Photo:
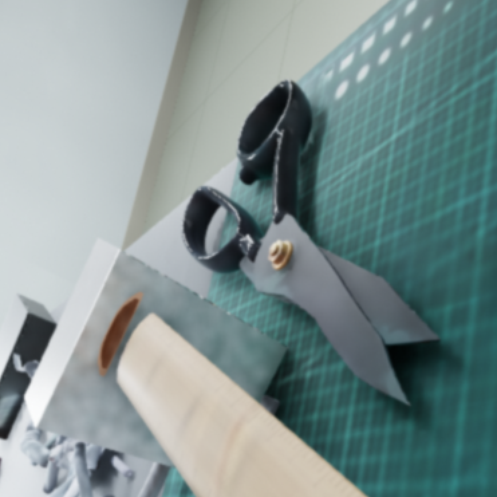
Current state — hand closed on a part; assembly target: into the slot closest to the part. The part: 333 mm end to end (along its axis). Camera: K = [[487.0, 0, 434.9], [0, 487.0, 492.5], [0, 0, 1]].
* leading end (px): (132, 346)
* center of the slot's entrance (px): (116, 332)
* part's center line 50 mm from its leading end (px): (175, 396)
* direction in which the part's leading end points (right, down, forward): [-0.63, -0.46, 0.63]
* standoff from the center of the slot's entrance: 13.9 mm
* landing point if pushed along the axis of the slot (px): (122, 337)

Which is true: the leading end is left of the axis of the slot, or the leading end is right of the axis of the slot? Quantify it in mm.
right, 1.2 mm

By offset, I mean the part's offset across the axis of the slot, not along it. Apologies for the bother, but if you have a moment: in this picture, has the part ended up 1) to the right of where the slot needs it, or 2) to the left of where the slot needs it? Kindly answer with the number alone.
1

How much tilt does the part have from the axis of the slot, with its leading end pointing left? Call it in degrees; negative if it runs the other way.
-1.3

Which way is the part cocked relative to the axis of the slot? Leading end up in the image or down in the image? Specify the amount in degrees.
up, 1.0 degrees

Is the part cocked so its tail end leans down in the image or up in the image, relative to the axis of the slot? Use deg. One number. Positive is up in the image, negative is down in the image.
-1.0

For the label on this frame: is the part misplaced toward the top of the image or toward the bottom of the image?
Bottom

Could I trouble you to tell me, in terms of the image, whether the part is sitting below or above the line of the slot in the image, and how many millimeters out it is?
Below, 2.0 mm
